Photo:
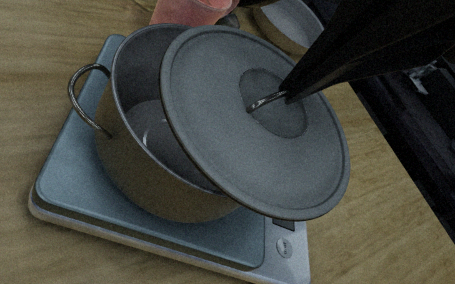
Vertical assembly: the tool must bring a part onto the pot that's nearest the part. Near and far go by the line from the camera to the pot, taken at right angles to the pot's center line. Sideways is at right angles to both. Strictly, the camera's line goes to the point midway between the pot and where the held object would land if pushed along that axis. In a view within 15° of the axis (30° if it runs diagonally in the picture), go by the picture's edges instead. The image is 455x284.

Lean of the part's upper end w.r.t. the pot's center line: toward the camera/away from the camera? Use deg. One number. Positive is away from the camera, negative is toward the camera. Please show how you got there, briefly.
Leading end at (261, 114)
20 mm back along its center line: (285, 92)
If it were straight, that would be at (285, 91)
The difference has a component of 0.4 px toward the camera
At about 1.05 px/mm, that's 0.4 / 1.05 = 0.4 mm
Its upper end leans asin(0.4 / 20) = 1° that way, so its leading end points away from the camera
So: -1

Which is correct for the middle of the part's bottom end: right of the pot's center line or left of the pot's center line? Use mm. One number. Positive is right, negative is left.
+23.9

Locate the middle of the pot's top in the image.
(215, 100)

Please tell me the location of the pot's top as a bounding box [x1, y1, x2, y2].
[110, 22, 296, 198]

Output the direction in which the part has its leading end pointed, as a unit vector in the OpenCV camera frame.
[-0.50, 0.51, 0.70]

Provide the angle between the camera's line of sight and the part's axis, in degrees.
53°

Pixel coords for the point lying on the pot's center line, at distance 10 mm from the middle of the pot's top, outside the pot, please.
(224, 90)

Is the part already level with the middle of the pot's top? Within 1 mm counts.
No

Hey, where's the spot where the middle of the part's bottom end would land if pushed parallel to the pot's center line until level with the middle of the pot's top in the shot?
(244, 129)

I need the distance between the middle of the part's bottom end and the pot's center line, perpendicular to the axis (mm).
23.9 mm
